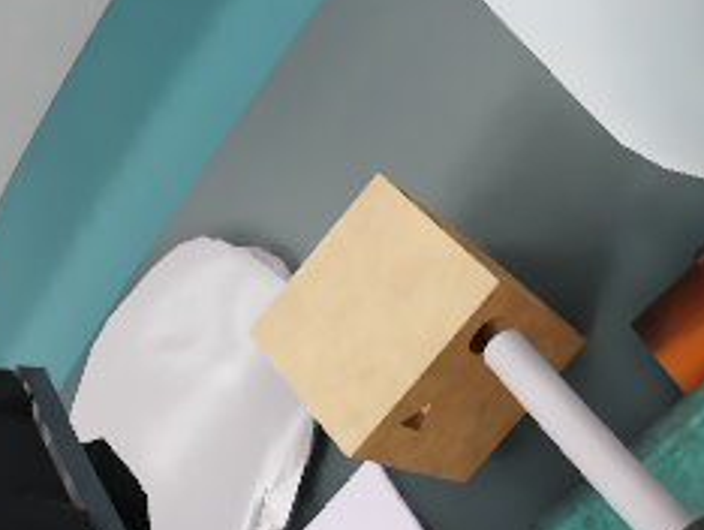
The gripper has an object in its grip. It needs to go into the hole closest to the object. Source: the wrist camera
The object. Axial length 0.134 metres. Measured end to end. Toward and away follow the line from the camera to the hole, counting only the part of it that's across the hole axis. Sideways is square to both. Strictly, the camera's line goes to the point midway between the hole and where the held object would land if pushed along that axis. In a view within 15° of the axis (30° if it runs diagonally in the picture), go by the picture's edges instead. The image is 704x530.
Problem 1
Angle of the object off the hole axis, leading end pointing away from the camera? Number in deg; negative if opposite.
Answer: 2
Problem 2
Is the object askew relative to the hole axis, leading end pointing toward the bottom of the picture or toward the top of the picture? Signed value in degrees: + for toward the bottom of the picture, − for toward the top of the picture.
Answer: -5
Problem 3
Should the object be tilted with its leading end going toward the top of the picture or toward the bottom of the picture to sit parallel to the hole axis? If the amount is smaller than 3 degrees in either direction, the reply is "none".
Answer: down
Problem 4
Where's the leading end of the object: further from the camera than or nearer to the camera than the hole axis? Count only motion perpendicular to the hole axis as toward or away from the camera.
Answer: nearer
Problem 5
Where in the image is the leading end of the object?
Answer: (500, 344)
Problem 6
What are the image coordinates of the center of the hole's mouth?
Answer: (488, 335)
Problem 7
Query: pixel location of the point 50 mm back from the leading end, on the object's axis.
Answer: (647, 507)
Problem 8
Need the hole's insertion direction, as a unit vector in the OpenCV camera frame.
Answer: [-0.64, -0.47, 0.60]
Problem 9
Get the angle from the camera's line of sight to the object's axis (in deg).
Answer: 60 degrees
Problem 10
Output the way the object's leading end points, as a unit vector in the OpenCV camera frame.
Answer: [-0.56, -0.51, 0.64]
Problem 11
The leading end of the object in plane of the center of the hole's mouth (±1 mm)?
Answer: no
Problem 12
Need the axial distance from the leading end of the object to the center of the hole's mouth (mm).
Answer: 8.3 mm
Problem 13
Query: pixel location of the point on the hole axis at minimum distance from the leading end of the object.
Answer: (511, 357)
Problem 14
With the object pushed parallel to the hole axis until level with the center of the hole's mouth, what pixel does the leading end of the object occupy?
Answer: (476, 322)
